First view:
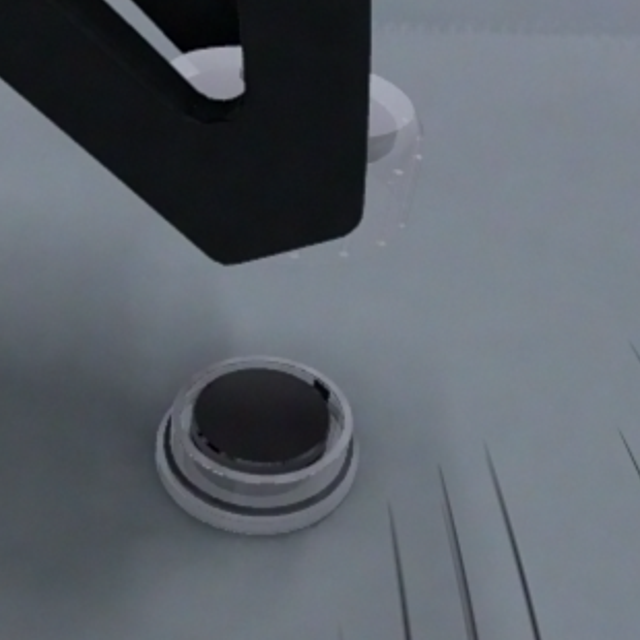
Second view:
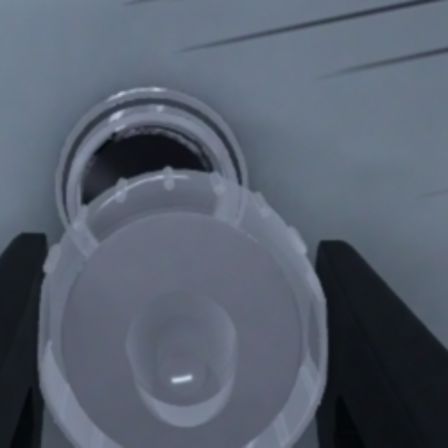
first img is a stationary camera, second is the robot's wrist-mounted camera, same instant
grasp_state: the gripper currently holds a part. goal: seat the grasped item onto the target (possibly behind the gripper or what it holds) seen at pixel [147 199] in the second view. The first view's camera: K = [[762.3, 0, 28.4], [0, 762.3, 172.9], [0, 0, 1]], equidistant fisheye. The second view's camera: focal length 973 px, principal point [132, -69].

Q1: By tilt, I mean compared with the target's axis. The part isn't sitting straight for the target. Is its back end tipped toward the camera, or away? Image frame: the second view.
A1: Toward
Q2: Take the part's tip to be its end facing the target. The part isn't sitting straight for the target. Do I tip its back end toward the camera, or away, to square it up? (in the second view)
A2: Away
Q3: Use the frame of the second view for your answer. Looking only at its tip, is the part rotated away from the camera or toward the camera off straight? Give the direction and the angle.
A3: Away from the camera, 6°
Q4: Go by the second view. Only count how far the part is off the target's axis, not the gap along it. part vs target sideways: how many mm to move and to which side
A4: 2.5 mm, left
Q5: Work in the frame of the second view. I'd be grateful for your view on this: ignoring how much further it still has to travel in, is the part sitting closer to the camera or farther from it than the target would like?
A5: farther
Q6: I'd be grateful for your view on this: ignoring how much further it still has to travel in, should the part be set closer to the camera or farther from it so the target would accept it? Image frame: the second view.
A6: closer
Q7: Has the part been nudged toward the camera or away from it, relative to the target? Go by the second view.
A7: Away from it
